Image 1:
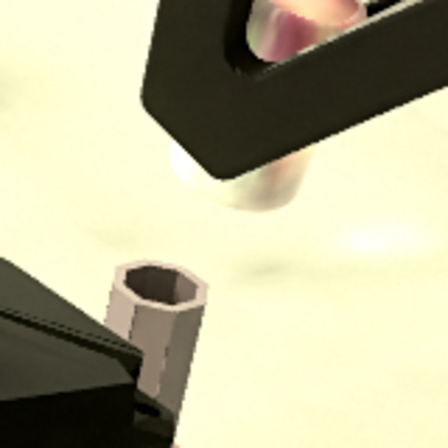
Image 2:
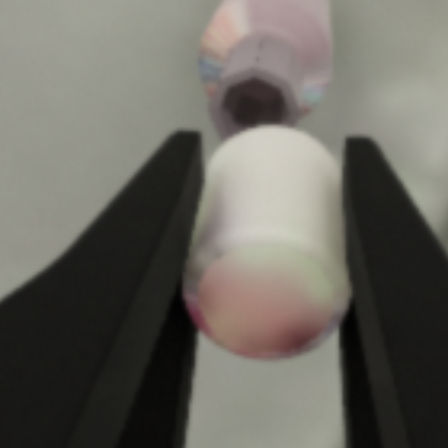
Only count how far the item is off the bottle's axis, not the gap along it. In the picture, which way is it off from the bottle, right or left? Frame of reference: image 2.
right
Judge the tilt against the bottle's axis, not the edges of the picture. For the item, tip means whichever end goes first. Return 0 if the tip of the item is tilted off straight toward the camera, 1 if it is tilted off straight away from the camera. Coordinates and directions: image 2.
0
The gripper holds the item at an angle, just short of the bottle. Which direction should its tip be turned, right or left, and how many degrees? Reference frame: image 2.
Right, 2 degrees
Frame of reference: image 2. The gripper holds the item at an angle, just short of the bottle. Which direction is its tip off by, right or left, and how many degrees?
Left, 2 degrees
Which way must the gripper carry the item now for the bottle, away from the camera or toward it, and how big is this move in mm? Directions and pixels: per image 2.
Toward the camera, 4.1 mm.
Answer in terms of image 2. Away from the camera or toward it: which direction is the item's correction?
Toward the camera.
